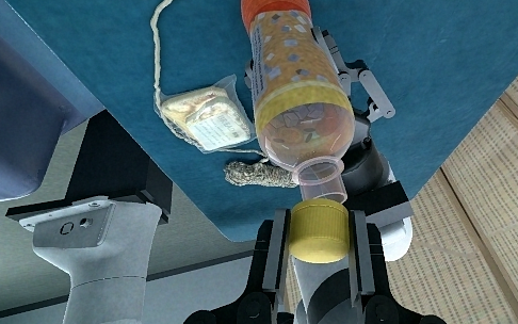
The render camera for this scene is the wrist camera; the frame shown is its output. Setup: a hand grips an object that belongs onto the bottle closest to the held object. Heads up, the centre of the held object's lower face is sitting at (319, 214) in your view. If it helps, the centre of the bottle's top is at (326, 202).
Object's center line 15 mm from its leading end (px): (319, 241)
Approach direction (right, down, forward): [-0.25, -0.80, 0.54]
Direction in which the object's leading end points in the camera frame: [0.02, -0.69, 0.72]
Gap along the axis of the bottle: 7 mm
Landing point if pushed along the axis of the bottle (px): (316, 203)
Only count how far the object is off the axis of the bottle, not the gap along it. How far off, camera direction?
3 mm too close to the camera.
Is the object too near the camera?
Yes
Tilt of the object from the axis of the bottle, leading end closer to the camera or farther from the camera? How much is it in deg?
14 deg farther
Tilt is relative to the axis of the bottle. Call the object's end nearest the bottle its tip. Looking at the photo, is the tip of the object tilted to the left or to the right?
To the right.
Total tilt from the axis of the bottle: 19 deg
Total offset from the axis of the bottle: 6 mm
